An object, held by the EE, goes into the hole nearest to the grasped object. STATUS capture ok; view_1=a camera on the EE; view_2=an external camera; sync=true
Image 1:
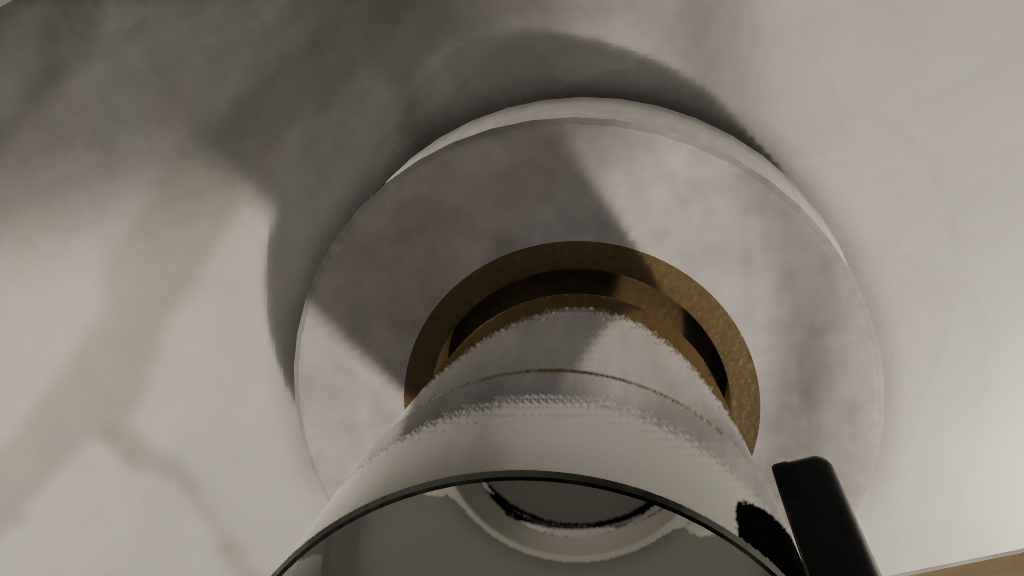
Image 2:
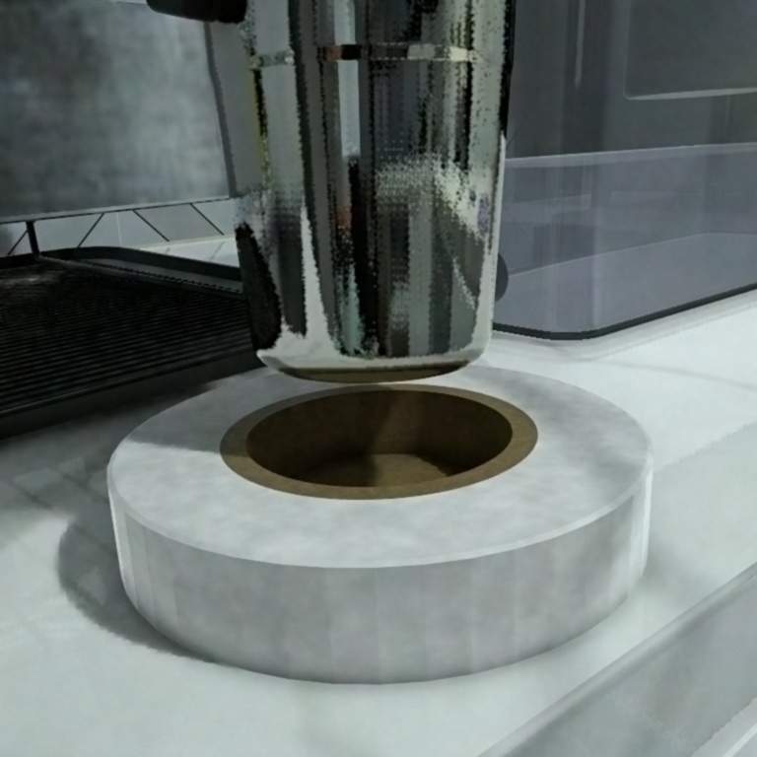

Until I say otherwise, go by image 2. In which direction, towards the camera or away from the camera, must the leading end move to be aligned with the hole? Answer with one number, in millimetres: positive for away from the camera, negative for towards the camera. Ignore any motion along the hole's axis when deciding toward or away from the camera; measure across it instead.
-4.6

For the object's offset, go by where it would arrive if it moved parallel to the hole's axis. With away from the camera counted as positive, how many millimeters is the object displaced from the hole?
4.6 mm

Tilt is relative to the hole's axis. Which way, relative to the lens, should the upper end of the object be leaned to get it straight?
Toward the lens

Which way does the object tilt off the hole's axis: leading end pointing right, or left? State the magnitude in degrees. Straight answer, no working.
left, 1 deg

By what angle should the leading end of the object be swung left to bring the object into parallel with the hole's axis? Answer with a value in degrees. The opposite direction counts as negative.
-1
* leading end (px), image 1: [576, 423]
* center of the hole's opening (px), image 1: [578, 411]
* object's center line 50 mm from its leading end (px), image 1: [561, 556]
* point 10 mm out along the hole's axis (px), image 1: [573, 433]
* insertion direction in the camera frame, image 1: [0.14, -0.33, 0.93]
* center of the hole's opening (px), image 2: [378, 430]
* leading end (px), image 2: [372, 364]
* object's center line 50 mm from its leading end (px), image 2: [366, 136]
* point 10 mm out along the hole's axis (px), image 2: [377, 389]
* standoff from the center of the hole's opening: 14.6 mm
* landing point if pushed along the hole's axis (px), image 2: [375, 424]
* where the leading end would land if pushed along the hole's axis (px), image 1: [582, 390]
